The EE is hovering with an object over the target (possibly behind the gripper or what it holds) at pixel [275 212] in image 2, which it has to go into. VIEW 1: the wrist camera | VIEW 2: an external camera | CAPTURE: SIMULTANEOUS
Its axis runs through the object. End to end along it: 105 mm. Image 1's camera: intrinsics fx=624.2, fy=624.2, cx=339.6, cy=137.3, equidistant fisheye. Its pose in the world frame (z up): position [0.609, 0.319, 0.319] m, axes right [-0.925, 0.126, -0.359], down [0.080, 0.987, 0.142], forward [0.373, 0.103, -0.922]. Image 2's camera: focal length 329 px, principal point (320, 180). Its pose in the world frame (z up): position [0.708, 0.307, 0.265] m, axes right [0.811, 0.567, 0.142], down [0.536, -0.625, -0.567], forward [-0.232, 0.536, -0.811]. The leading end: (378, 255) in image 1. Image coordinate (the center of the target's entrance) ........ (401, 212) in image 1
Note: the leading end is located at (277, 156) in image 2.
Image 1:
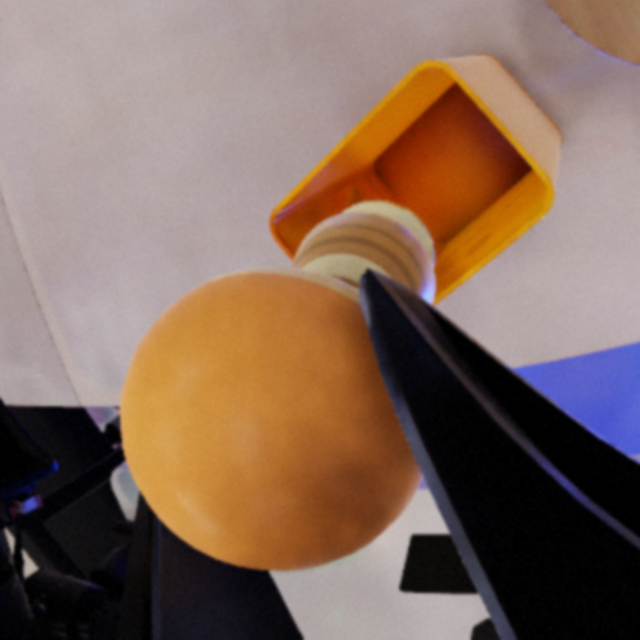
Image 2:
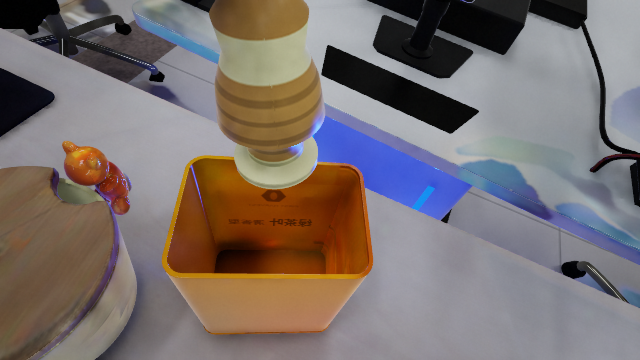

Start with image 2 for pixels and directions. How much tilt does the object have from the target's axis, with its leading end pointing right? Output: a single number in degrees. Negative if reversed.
7
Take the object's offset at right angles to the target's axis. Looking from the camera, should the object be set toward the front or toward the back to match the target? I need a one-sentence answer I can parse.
It should be set toward the front.
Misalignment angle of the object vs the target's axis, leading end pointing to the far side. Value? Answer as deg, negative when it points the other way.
-4
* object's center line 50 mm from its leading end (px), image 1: (331, 331)
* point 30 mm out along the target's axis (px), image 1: (372, 240)
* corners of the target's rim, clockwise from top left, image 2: (190, 157), (358, 166), (372, 274), (163, 273)
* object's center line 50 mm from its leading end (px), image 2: (260, 19)
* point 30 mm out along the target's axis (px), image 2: (278, 172)
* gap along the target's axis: 35 mm
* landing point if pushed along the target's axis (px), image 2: (274, 204)
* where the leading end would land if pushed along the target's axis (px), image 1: (411, 220)
